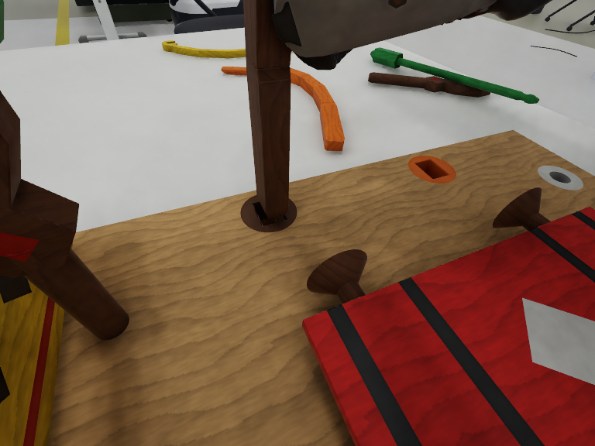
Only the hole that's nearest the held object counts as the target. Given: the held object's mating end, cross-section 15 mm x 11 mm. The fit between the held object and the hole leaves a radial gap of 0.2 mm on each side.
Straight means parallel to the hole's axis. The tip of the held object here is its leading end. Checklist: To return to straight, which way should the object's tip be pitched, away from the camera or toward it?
The tip should be pitched 2° away from the camera.

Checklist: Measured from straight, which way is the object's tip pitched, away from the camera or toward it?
The tip is pitched 2° toward the camera.

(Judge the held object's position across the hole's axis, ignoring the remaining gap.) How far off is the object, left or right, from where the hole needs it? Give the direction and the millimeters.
2 mm right
